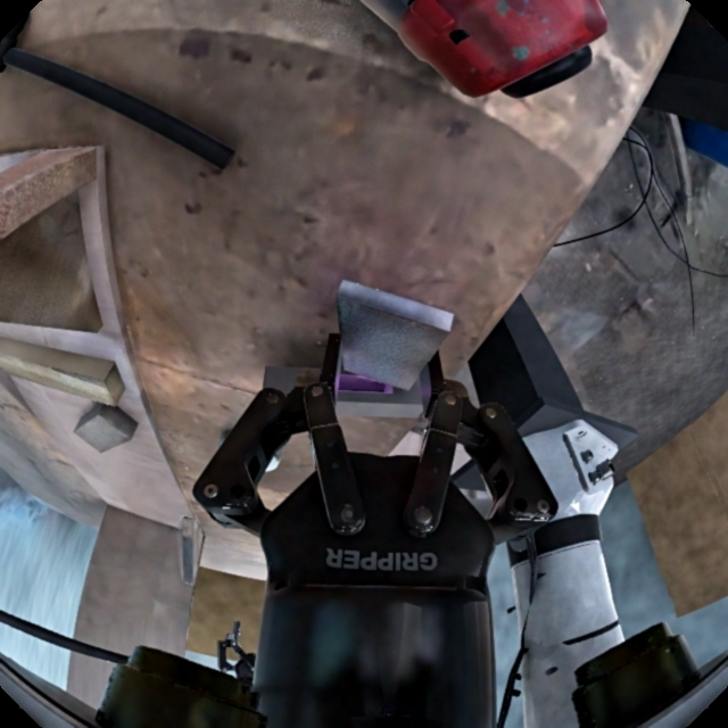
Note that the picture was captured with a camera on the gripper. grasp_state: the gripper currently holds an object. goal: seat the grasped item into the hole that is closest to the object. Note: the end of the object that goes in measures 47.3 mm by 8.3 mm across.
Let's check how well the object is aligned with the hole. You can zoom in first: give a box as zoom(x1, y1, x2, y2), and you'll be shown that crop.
zoom(270, 210, 490, 430)
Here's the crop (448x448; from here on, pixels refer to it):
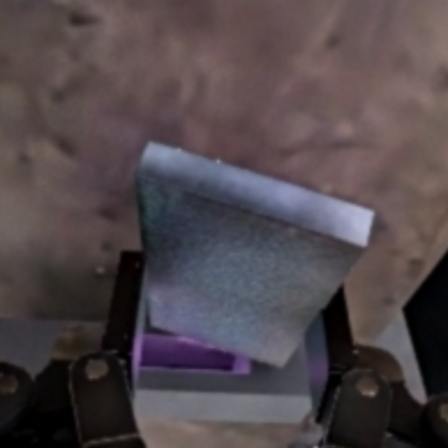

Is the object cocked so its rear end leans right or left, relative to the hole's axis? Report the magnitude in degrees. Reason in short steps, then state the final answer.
Leading end at [219, 336]
50 mm back along its center line: [233, 289]
If it were straight, that would be at [231, 274]
The difference has a component of 2.3 px right
At about 3.68 px/mm, that's 2.3 / 3.68 = 0.6 mm
Its rear end leans asin(0.6 / 50) = 1° that way, so its leading end points left
Answer: Right, 1 degree

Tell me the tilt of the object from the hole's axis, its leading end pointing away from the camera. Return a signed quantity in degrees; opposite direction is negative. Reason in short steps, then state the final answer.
If it were straight, the object would be seen about 20° from end-on
It's seen about 15° from end-on
Its rear end leans 20 - 15 = 5° closer to the camera, so its leading end points farther from the camera
Answer: +5

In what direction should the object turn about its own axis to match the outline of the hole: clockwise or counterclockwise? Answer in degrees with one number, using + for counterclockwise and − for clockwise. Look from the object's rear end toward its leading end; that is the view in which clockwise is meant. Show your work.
Across its leading end, its midline runs from [154, 315] to [285, 357]
Matched to the hole, that would run from [150, 333] to [287, 339]
So it's rolled about 15° clockwise
Answer: +15

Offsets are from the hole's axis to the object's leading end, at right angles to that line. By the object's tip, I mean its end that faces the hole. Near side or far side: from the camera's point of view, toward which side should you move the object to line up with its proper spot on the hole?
Near side

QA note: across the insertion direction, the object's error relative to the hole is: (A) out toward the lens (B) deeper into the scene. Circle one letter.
B

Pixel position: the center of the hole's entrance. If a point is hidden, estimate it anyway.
[169, 352]

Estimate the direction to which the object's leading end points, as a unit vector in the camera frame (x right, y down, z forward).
[-0.03, 0.29, 0.96]

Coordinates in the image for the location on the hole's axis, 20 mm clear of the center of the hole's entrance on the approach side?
[169, 333]

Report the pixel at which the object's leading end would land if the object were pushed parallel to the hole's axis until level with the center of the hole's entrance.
[217, 346]

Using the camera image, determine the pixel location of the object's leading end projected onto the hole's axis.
[169, 342]
